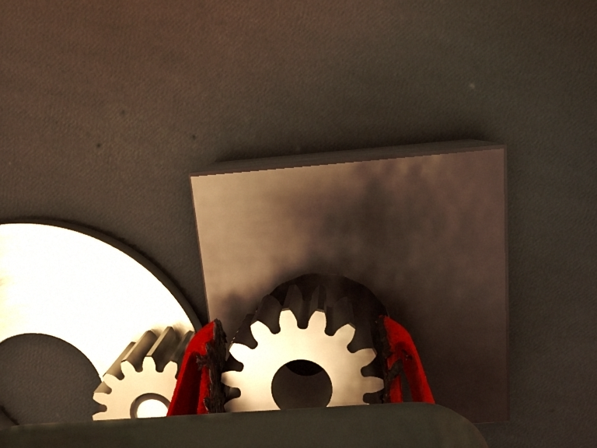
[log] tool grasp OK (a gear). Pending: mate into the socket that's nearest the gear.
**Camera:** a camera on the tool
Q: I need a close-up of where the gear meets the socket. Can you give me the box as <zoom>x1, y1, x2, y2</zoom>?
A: <zoom>110, 128, 430, 448</zoom>
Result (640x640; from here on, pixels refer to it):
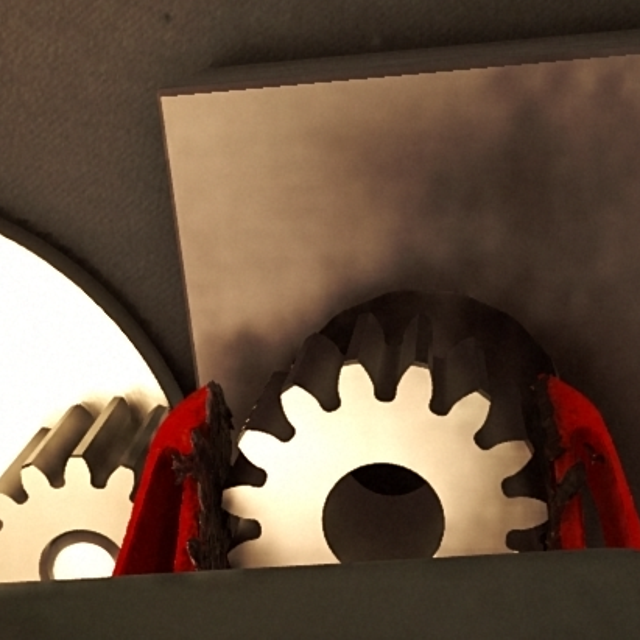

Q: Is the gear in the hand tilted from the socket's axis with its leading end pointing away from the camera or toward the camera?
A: away

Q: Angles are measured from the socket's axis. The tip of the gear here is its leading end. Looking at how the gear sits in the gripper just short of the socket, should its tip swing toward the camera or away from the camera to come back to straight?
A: Its tip should swing 4° toward the camera.

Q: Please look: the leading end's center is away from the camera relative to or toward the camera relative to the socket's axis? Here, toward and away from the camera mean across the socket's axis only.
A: toward

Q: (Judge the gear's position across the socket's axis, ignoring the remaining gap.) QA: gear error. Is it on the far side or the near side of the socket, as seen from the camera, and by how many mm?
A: Near side, 1 mm
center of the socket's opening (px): [423, 429]
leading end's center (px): [391, 447]
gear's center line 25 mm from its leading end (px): [383, 520]
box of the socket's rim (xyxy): [277, 290, 568, 559]
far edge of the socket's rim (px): [421, 561]
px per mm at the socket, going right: 6.3
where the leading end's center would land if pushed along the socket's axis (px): [392, 424]
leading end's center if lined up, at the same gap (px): [423, 452]
